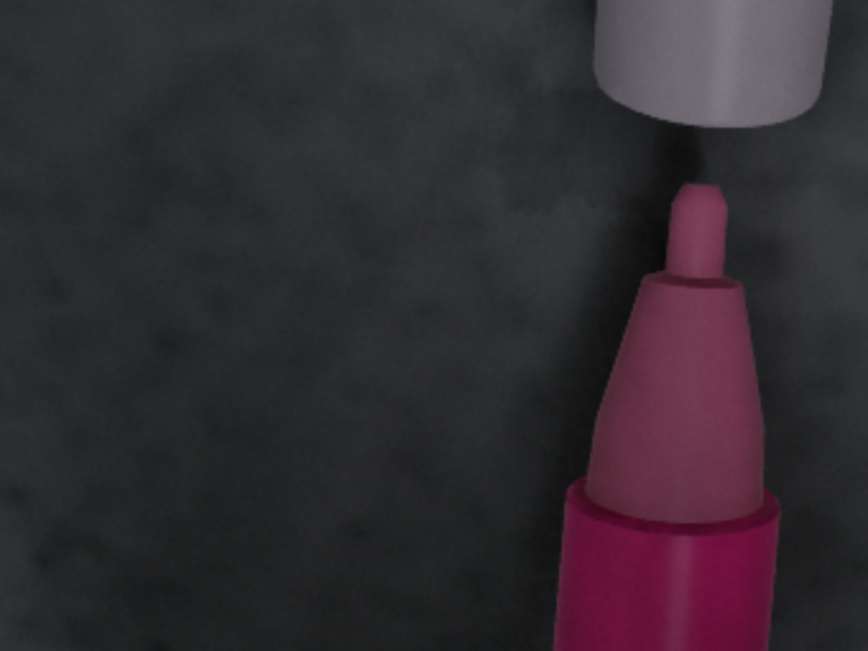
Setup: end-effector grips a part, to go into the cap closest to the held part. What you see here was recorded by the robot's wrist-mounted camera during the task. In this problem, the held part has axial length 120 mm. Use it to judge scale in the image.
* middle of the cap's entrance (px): (707, 81)
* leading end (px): (701, 184)
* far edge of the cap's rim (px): (711, 45)
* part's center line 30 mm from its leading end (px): (666, 593)
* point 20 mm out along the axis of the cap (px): (685, 317)
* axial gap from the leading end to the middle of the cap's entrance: 7.2 mm
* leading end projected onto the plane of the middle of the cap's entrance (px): (710, 93)
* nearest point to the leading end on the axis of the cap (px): (699, 171)
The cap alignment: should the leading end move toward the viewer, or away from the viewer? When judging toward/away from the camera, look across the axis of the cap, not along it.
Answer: away
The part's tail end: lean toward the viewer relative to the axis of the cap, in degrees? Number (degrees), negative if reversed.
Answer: 23
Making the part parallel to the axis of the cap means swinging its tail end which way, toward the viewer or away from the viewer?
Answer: away
